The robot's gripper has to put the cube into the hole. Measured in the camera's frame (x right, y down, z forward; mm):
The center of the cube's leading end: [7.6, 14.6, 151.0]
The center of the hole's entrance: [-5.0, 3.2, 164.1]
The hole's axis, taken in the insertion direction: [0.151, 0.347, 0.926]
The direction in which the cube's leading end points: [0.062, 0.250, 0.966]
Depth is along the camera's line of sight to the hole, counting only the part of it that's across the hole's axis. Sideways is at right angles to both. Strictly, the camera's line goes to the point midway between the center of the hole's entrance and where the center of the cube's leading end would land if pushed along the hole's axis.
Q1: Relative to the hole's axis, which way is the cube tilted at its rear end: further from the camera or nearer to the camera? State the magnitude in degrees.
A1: 8 deg nearer

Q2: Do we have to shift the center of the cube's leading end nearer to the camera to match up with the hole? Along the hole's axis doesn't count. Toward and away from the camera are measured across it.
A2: No

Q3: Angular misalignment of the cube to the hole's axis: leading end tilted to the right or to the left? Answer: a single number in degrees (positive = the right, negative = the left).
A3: -2

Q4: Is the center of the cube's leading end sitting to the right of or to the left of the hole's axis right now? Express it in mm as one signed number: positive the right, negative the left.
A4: 6.1
